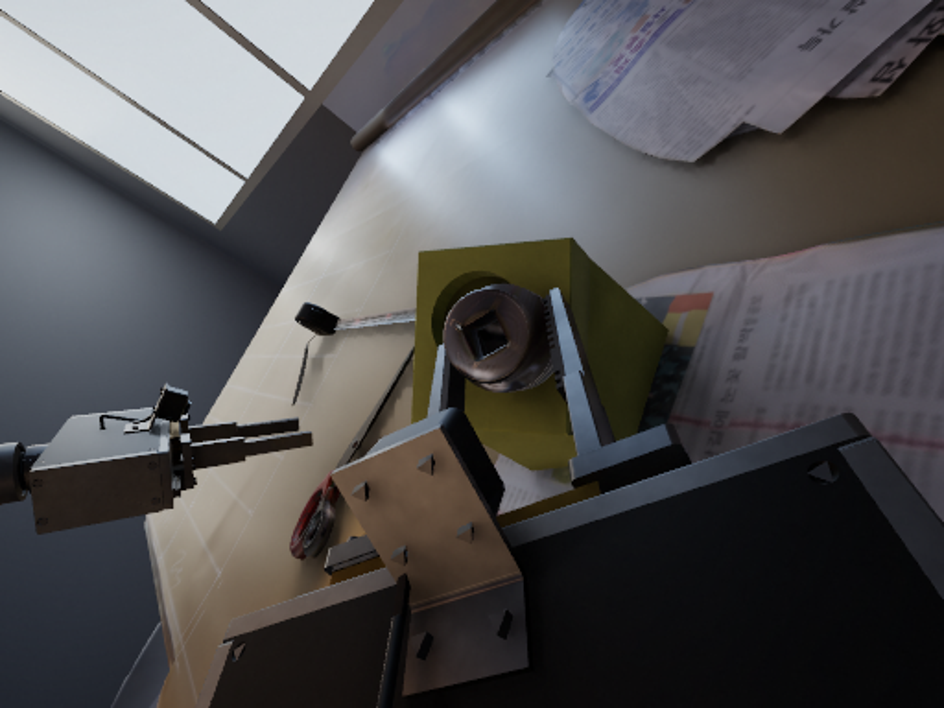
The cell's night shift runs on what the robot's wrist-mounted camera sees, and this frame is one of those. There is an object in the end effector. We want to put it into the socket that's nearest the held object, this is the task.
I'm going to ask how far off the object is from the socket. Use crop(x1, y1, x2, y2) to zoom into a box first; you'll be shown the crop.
crop(370, 200, 690, 520)
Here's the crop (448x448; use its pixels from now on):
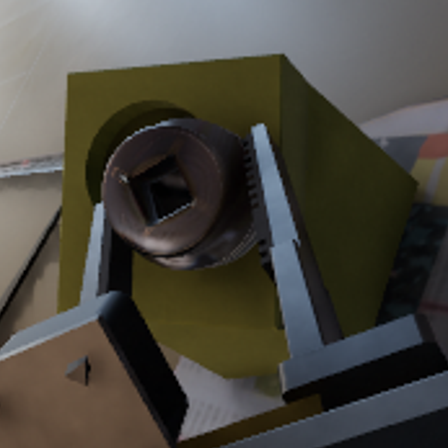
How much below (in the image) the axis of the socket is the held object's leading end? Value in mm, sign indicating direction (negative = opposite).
2.9
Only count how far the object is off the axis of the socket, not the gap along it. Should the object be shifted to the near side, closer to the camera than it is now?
No
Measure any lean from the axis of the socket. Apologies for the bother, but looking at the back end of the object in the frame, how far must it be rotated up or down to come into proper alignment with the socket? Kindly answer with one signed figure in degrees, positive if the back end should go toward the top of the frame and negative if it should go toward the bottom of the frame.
+3°
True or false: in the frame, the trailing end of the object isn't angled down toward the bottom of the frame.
False
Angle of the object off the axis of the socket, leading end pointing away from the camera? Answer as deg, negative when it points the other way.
3
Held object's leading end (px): (204,197)
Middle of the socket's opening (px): (147,168)
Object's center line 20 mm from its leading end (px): (183,194)
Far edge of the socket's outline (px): (89,149)
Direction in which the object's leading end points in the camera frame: [0.37, 0.02, 0.93]
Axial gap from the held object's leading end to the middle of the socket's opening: 2.5 mm
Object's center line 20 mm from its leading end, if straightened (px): (180,190)
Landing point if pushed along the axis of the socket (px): (206,198)
